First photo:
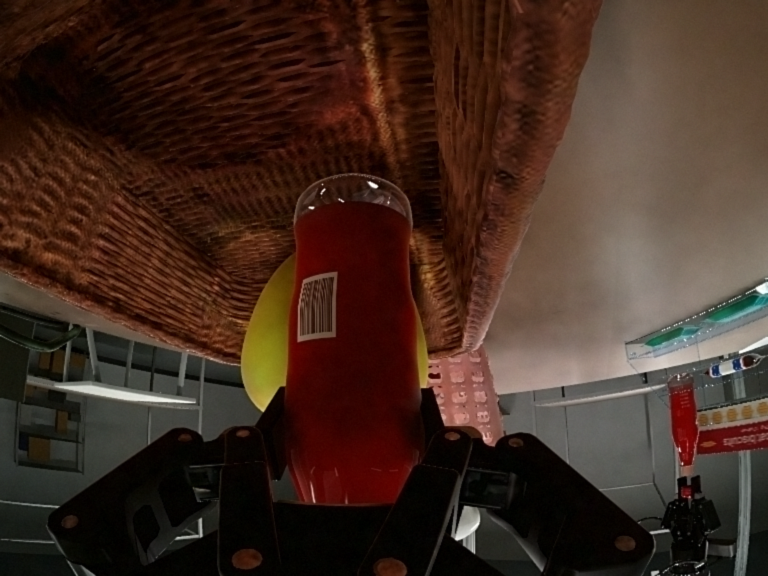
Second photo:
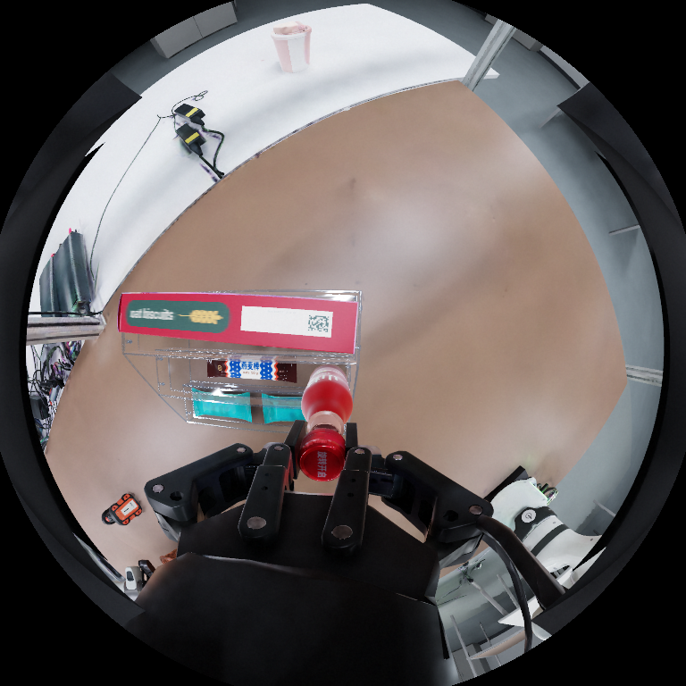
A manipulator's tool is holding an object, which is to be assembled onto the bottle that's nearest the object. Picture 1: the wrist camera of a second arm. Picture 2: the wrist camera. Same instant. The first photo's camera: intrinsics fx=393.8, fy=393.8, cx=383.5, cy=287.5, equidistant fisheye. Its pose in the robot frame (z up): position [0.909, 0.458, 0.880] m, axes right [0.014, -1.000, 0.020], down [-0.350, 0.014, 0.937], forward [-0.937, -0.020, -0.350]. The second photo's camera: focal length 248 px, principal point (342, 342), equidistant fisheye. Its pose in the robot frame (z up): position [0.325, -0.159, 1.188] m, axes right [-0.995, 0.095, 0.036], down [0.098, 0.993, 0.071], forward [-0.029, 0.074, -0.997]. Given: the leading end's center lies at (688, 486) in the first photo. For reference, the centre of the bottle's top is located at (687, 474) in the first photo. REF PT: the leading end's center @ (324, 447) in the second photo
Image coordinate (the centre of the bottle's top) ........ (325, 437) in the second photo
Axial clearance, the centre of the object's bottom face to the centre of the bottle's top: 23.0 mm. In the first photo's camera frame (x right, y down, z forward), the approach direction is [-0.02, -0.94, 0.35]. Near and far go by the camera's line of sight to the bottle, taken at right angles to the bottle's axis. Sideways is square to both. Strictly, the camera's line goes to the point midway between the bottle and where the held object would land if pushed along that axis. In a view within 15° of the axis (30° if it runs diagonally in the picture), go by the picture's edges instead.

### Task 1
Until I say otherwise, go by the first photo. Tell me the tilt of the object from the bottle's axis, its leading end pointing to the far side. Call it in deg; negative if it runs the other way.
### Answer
3.1
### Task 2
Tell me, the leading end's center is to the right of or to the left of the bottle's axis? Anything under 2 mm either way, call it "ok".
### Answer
right
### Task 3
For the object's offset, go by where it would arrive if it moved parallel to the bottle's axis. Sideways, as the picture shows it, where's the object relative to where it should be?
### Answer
Too far right
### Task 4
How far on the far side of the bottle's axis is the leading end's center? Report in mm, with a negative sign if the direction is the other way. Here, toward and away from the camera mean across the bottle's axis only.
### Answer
3.5
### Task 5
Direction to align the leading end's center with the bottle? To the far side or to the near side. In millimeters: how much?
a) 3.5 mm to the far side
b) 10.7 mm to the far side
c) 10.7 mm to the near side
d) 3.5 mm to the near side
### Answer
d
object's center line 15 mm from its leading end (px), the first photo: (688, 494)
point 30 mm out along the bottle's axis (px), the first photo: (687, 490)
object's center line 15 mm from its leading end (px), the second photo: (322, 460)
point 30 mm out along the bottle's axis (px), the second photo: (323, 459)
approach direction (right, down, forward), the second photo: [-0.04, -0.07, 1.00]
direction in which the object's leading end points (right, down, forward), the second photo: [-0.01, -0.12, 0.99]
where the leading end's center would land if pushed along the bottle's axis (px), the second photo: (325, 432)
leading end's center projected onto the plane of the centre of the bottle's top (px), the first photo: (688, 474)
